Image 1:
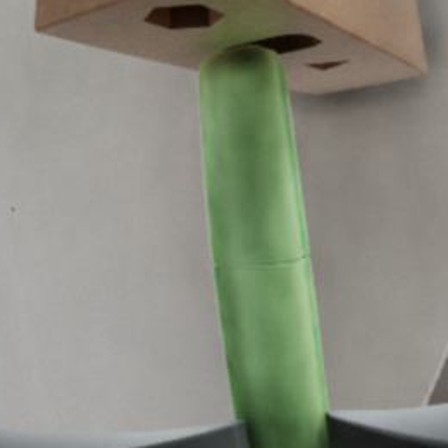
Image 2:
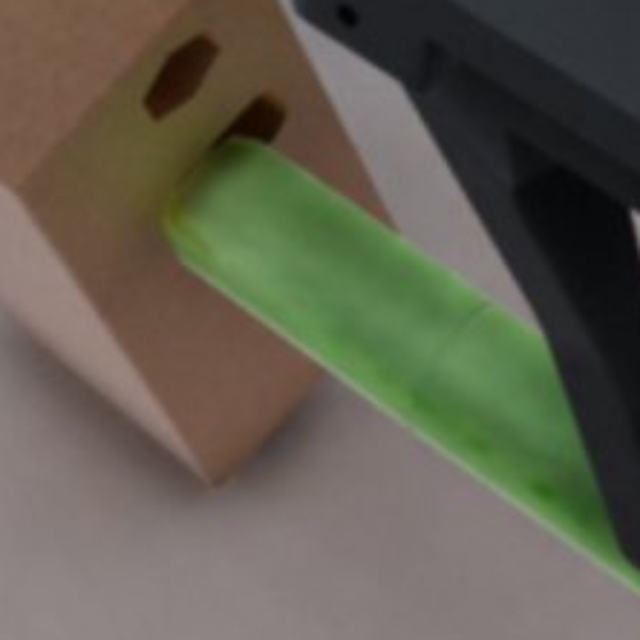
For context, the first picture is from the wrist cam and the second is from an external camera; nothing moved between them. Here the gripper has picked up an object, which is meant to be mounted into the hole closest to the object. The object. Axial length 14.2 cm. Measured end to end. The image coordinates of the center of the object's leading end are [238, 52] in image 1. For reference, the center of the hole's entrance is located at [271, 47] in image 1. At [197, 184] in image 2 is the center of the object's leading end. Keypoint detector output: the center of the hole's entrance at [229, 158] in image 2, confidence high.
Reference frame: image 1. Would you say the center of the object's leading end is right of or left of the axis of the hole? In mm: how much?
6.1 mm left
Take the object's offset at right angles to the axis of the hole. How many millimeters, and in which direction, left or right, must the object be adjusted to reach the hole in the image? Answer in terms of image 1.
6.1 mm, right
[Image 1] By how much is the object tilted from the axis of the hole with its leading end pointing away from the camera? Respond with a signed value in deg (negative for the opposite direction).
+3
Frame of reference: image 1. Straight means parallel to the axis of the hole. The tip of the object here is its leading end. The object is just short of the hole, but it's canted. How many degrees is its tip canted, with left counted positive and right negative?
+2°
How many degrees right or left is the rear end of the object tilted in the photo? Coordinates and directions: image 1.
2° right.
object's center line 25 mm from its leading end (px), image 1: [252, 190]
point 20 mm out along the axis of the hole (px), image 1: [280, 156]
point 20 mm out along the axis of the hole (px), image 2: [359, 262]
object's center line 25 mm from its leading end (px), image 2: [367, 305]
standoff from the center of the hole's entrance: 0.7 mm
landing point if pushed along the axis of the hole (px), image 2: [192, 180]
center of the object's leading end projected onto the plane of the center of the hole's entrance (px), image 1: [238, 49]
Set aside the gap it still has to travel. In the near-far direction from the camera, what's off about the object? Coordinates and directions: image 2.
It's too near the camera.
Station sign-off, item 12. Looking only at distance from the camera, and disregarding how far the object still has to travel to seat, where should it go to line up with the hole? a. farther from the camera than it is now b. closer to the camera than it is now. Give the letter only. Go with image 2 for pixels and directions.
a
